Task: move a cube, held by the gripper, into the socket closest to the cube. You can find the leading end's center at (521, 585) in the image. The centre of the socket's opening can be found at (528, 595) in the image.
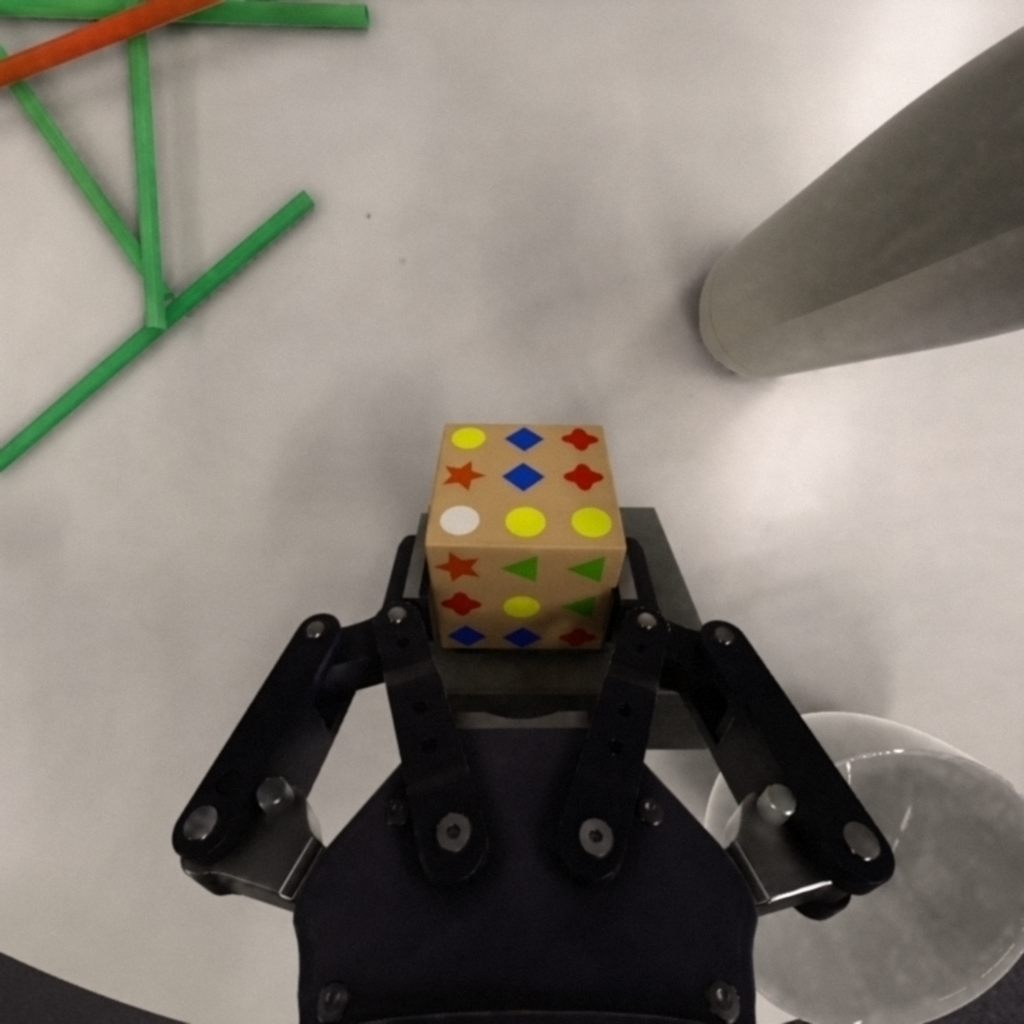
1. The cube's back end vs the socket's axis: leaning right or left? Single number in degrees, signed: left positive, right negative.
1

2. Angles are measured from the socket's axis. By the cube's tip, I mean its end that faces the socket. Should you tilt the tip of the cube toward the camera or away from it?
toward

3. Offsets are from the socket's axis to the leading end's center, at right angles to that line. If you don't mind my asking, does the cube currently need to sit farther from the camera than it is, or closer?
farther

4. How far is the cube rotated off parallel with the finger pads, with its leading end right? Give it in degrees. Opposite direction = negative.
1

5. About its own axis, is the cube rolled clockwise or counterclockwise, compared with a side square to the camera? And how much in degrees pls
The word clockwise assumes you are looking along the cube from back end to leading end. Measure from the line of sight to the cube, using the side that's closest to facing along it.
counterclockwise, 1 deg

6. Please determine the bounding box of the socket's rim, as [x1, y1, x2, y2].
[450, 547, 612, 653]

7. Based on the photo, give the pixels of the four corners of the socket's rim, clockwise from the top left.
(461, 547), (590, 548), (612, 653), (450, 653)

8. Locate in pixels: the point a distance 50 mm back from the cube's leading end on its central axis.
(522, 488)

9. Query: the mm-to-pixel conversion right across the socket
2.6

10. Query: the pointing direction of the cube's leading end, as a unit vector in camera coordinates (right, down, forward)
[0.00, 0.69, 0.72]

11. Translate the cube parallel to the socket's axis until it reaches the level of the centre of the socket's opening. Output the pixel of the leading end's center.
(520, 600)
